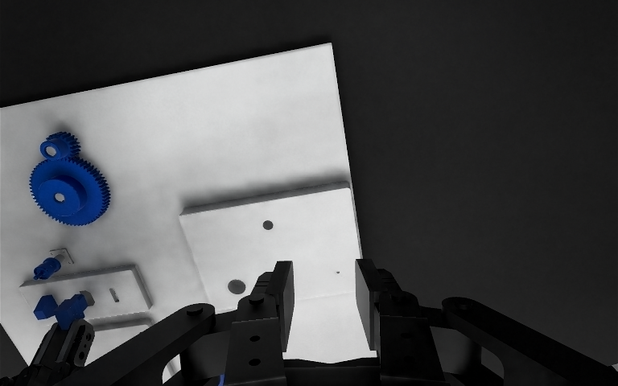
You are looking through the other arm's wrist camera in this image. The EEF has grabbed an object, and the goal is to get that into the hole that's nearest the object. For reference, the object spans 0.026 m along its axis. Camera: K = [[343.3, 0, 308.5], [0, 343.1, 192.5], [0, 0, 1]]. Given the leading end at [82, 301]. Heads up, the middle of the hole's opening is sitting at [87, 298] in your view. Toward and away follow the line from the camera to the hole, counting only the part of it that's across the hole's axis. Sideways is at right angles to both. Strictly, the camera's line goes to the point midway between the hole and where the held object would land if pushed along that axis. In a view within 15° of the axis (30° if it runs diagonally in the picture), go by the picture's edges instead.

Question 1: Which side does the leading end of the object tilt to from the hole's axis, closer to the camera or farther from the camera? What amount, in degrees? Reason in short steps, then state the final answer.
Leading end at [82, 301]
20 mm back along its center line: [68, 315]
If it were straight, that would be at [68, 315]
The difference has a component of 0.2 px closer to the camera
At about 0.84 px/mm, that's 0.2 / 0.84 = 0.2 mm
Its tail end leans asin(0.2 / 20) = 1° that way, so its leading end points farther from the camera
So: Farther, 1°
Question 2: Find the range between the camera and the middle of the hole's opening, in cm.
41.3 cm
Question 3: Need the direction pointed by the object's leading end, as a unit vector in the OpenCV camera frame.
[0.00, -0.36, 0.93]
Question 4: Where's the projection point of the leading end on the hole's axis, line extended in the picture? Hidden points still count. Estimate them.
[82, 304]
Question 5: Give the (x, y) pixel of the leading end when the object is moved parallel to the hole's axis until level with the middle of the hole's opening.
[87, 295]
